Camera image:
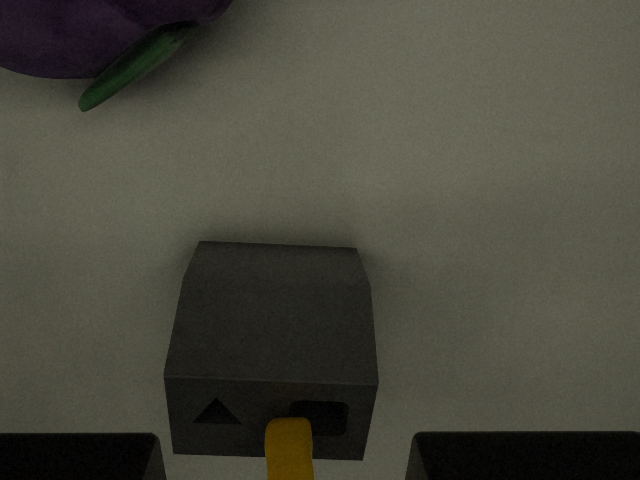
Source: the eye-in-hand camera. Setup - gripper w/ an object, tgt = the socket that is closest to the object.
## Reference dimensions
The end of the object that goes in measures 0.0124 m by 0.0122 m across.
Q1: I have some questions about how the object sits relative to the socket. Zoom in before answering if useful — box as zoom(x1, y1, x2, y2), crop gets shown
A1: zoom(180, 260, 400, 480)
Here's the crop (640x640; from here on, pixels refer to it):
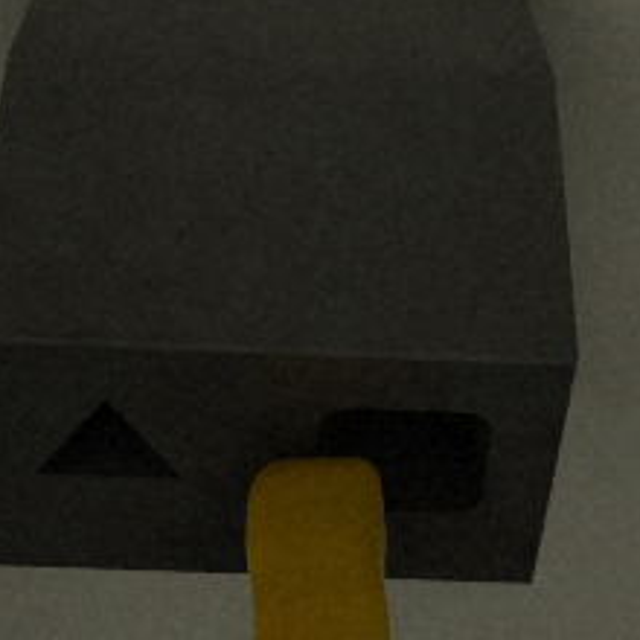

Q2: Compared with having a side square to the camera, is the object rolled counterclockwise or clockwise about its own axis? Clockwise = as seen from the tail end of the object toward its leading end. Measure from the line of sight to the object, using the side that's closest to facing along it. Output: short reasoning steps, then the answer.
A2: Across its leading end, its midline runs from [263, 485] to [379, 479]
Square to the camera, that would run from [262, 482] to [379, 482]
So it's rolled about 5° counterclockwise
Answer: counterclockwise

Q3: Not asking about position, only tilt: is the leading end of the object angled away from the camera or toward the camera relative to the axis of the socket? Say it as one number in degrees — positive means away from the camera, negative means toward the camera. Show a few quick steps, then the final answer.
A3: If it were straight, the object would be seen about 56° from end-on
It's seen about 57° from end-on
Its tail end leans 57 - 56 = 1° away from the camera, so its leading end points toward the camera
Answer: -1

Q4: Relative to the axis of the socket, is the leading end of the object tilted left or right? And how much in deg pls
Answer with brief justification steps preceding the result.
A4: Leading end at [321, 482]
10 mm back along its center line: [320, 583]
If it were straight, that would be at [318, 582]
The difference has a component of 2.0 px right
At about 11.58 px/mm, that's 2.0 / 11.58 = 0.2 mm
Its tail end leans asin(0.2 / 10) = 1° that way, so its leading end points left
Answer: left, 1°

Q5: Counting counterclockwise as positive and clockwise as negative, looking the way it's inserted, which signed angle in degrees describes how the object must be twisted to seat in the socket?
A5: -7°

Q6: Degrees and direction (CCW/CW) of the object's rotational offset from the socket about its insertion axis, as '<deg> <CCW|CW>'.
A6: 7 CCW
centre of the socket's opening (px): [401, 462]
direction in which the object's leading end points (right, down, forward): [-0.02, -0.67, 0.74]
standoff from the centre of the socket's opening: 1.9 mm
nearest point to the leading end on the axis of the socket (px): [401, 480]
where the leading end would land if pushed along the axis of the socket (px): [321, 464]
